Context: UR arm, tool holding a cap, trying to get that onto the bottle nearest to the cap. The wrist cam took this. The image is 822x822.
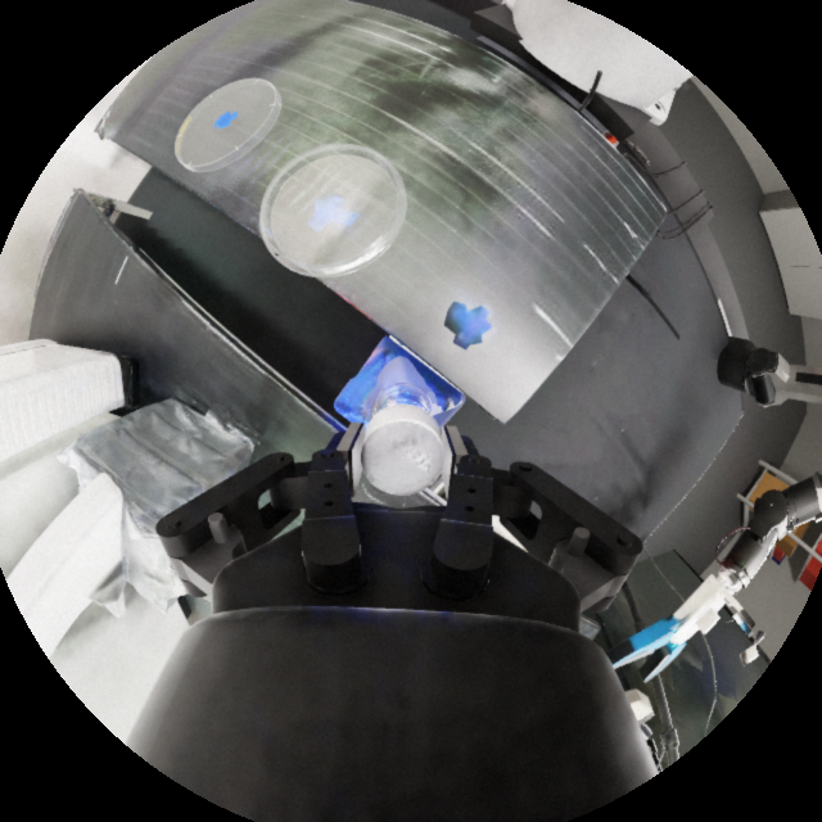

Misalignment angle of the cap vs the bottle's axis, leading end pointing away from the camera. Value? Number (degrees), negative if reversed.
-0.9
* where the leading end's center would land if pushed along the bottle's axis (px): (403, 432)
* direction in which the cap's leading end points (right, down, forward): [-0.02, -0.30, 0.95]
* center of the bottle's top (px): (403, 426)
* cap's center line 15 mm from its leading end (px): (402, 453)
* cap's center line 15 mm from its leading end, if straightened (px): (402, 452)
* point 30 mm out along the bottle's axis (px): (403, 448)
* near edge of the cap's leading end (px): (403, 403)

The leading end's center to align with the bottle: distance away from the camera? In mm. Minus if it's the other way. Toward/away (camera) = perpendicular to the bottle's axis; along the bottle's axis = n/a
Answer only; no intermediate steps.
-3

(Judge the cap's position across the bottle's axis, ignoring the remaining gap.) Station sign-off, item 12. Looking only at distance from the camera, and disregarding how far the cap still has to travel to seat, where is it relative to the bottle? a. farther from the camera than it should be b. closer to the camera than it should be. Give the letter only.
a
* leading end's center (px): (403, 440)

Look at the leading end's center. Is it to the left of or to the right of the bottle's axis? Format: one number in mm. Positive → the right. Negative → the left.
0
